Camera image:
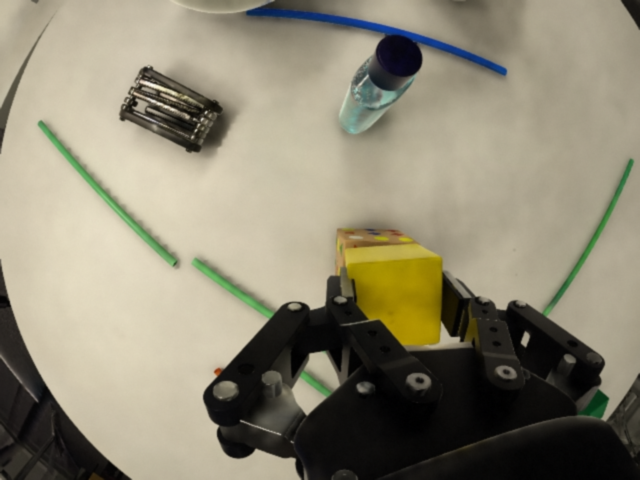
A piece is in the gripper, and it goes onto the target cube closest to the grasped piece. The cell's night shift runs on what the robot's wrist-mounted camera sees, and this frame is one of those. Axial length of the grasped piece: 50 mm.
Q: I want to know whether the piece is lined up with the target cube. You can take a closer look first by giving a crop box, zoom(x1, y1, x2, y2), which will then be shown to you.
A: zoom(300, 180, 460, 340)
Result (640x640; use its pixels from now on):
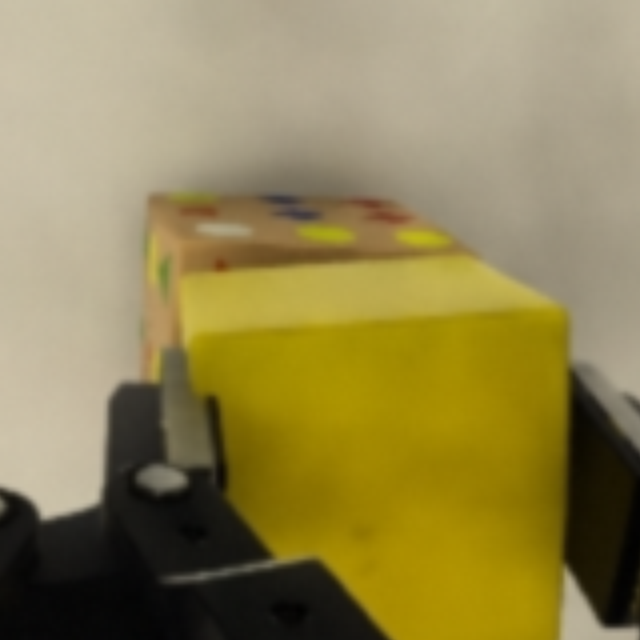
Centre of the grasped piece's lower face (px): (332, 406)
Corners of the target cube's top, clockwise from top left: (177, 238), (484, 255), (441, 540), (153, 535)
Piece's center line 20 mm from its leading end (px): (352, 442)
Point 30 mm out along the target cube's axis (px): (360, 464)
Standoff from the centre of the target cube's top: 5 mm
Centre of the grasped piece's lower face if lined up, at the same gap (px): (324, 408)
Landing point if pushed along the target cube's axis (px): (326, 397)

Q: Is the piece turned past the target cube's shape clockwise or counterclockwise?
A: counterclockwise

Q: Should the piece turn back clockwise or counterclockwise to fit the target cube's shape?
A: clockwise

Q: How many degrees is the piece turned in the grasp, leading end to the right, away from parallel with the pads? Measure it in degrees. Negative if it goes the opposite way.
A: 1

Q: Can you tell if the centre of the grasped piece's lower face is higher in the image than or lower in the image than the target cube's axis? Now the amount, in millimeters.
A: 0 mm

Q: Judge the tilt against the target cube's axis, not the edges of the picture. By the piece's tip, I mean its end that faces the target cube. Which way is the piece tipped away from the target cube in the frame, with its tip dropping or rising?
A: dropping

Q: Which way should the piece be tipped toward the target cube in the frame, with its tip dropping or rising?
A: rising

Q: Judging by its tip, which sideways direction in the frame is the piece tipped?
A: Right

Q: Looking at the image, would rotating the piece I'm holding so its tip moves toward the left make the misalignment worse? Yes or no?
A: No

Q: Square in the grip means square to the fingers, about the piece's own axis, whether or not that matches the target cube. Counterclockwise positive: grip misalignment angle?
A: +6°

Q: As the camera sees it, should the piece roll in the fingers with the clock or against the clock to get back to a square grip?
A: with the clock
